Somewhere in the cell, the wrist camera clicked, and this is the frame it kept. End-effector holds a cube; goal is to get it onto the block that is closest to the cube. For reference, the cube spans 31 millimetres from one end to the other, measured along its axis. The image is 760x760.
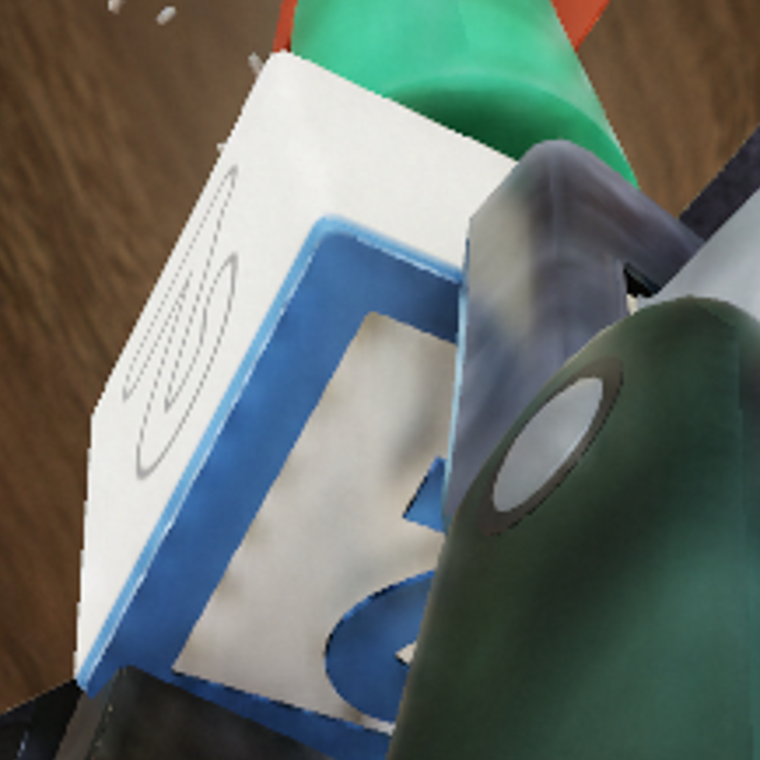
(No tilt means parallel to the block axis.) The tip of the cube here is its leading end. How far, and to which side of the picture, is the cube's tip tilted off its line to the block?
7° to the left
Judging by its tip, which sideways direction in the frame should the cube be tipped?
Right
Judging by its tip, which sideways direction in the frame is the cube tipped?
Left
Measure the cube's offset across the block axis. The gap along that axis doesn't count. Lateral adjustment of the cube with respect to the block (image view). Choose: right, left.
Right
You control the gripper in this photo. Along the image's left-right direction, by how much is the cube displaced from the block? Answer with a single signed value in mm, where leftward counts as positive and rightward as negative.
+7 mm
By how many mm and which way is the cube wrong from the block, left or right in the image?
7 mm left
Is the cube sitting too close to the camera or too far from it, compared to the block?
Too far
